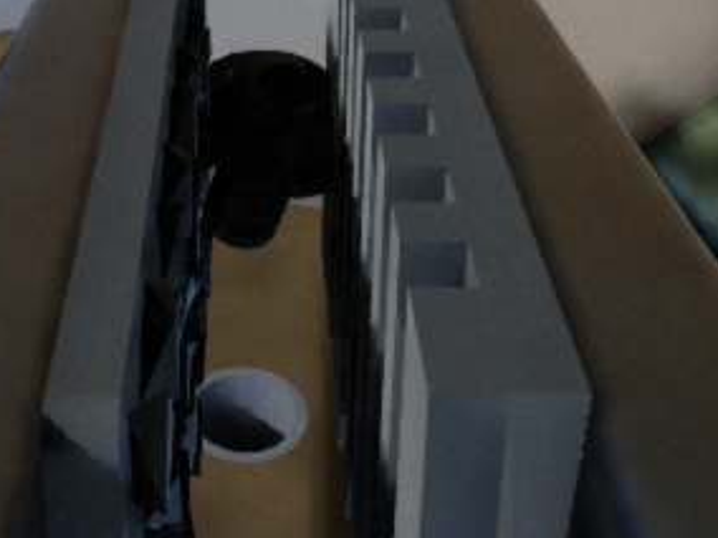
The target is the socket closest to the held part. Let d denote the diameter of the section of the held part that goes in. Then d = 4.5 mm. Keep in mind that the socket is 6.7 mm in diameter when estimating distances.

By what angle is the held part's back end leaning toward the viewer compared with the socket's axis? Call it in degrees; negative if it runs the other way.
16
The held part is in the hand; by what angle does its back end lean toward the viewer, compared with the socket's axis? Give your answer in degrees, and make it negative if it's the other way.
16
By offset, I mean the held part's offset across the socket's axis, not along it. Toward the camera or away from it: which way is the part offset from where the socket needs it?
Toward
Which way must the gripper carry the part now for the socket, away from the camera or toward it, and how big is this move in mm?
Away from the camera, 2 mm.
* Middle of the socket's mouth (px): [243, 412]
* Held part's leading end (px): [238, 220]
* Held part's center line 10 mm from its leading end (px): [283, 105]
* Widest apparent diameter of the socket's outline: 103 px
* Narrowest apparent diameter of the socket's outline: 76 px
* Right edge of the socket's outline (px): [296, 415]
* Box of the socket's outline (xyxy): [192, 375, 295, 452]
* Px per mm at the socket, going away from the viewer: 11.4
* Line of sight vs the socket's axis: 47°
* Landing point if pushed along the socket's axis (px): [226, 432]
